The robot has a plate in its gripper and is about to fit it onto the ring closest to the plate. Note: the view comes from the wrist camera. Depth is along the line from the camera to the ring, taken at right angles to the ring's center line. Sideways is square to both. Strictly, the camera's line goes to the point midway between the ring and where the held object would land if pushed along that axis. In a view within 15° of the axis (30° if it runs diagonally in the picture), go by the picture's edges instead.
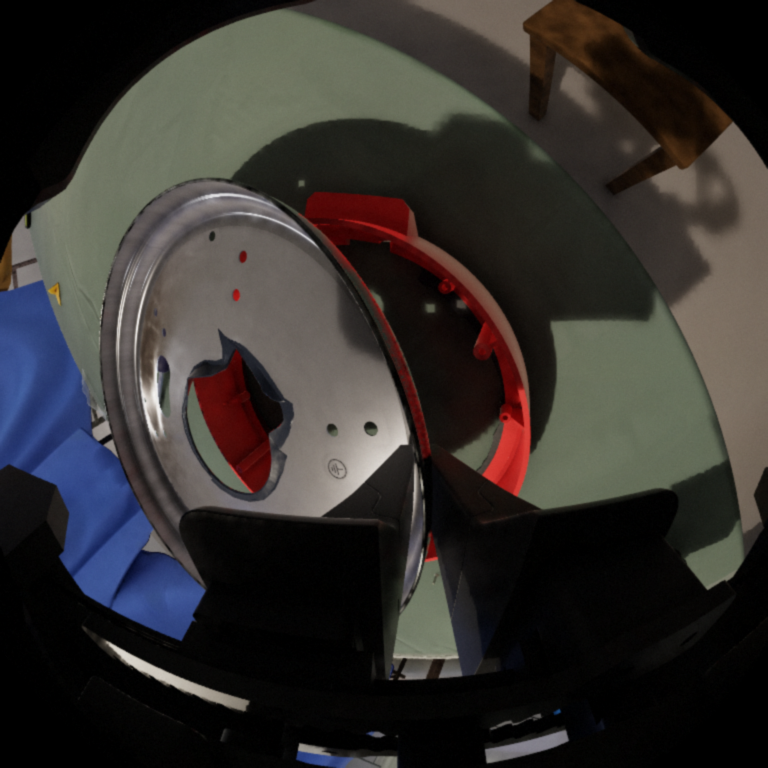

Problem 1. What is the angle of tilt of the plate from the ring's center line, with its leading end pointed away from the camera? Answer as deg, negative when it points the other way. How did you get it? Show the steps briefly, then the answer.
Leading end at (244, 442)
30 mm back along its center line: (199, 464)
If it were straight, that would be at (203, 475)
The difference has a component of 2.6 px toward the camera
At about 0.8 px/mm, that's 2.6 / 0.8 = 3.2 mm
Its tail end leans asin(3.2 / 30) = 6° that way, so its leading end points away from the camera
Answer: 6

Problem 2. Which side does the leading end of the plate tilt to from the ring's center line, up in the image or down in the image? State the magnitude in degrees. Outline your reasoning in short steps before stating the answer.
Leading end at (244, 442)
30 mm back along its center line: (199, 464)
If it were straight, that would be at (203, 475)
The difference has a component of 10.4 px up in the image
At about 2.18 px/mm, that's 10.4 / 2.18 = 4.8 mm
Its tail end leans asin(4.8 / 30) = 9° that way, so its leading end points down in the image
Answer: Down, 9°

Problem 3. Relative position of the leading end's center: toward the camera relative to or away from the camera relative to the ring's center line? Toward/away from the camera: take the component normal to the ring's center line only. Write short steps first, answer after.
Leading end at (244, 442), ring at (315, 441)
Gap along the axis ≈ 33.3 mm
Pushed straight on, it lands at (283, 412)
Its miss has a component of 5.9 px away from the camera
Scale that way ≈ 1.1 px/mm
Offset = 5.9 / 1.1 = 5.4 mm
Answer: Away
